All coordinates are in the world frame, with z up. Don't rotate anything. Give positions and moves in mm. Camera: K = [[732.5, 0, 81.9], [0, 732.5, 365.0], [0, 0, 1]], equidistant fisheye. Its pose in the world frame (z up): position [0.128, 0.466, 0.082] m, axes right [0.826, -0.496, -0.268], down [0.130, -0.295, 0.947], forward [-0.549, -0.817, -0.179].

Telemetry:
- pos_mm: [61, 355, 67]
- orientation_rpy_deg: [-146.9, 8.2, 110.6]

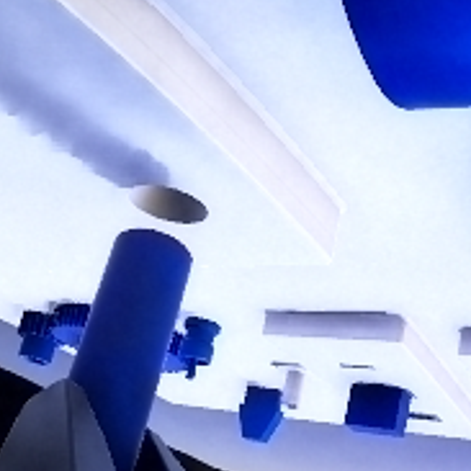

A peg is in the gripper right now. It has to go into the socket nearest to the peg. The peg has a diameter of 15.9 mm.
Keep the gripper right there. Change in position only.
[0, 0, 0]
